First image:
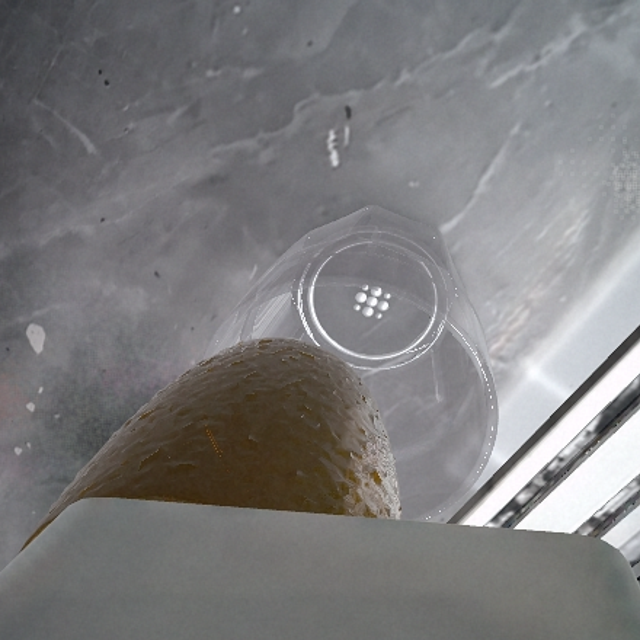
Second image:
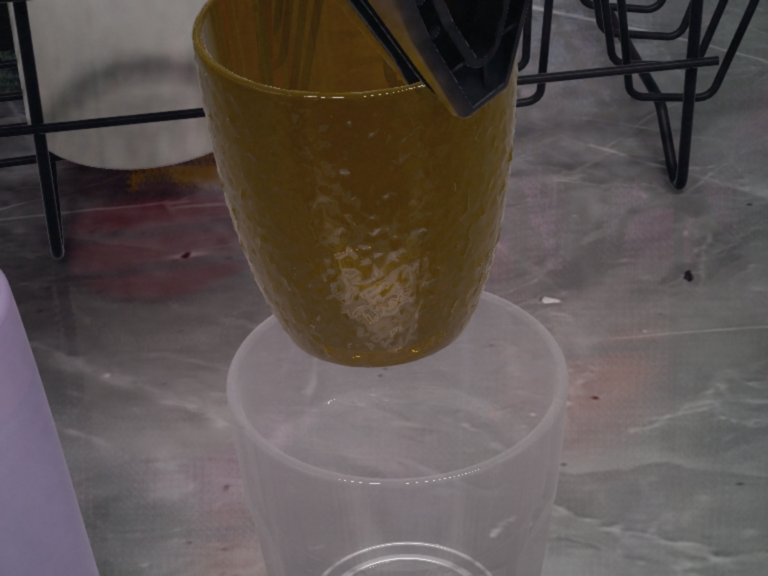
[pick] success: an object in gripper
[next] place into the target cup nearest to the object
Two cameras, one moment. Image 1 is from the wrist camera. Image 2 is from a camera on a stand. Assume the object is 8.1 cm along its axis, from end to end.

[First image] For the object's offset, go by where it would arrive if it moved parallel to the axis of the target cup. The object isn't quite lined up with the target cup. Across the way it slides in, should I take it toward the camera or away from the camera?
away
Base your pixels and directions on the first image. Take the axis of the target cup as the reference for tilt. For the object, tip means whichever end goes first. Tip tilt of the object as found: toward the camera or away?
As found, the tip is tilted 2° toward the camera.
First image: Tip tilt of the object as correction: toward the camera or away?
As correction, the tip should be tilted 2° away from the camera.
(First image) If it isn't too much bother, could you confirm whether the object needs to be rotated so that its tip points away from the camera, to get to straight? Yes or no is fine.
Yes
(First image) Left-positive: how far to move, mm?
-14 mm
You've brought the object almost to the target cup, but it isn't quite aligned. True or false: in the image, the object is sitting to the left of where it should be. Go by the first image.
True
